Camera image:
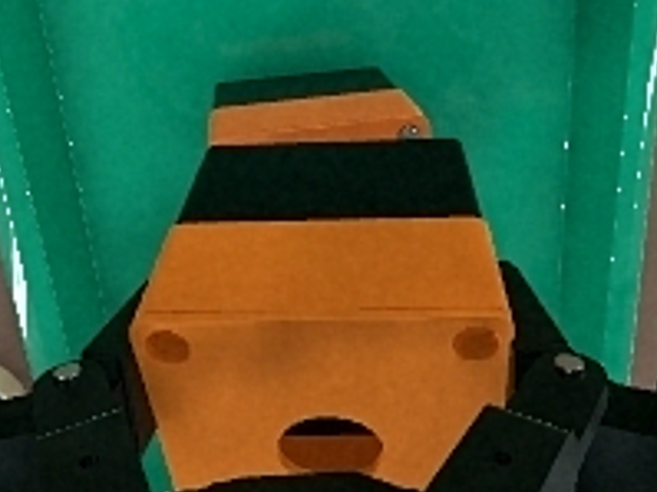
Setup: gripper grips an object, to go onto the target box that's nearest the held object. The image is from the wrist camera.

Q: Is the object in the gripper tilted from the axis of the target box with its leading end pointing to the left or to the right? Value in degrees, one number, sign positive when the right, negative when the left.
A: +14
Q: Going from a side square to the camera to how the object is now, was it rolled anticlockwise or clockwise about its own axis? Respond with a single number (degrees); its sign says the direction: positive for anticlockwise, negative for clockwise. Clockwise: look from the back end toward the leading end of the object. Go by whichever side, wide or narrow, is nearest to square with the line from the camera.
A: +5
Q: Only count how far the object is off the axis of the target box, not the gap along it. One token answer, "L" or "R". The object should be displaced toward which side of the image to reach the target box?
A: L
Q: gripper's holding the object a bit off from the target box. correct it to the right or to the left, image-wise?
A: to the left
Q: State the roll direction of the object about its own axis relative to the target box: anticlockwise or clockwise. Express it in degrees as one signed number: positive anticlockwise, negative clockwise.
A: 0
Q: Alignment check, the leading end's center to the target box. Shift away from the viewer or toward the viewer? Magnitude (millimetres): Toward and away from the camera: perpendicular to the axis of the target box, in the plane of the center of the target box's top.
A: away, 7.5 mm
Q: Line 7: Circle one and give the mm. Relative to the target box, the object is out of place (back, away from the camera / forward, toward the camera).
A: Forward, toward the camera, 7.5 mm
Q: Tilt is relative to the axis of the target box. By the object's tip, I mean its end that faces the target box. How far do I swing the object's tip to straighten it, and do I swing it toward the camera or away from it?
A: 7°, away from the camera
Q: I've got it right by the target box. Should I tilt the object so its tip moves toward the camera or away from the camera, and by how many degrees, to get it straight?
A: Tip away from the camera, 7°
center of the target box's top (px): x=328, y=235
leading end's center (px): x=339, y=248
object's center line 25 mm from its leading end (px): x=336, y=311
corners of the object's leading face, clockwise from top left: x=203, y=143, x=463, y=135, x=455, y=337, x=239, y=340
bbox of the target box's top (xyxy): [204, 113, 434, 349]
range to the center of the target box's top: 22.3 cm
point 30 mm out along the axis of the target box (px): x=344, y=286
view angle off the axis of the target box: 31 degrees
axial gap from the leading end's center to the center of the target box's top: 21.8 mm
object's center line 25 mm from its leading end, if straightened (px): x=355, y=297
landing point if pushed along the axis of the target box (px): x=328, y=214
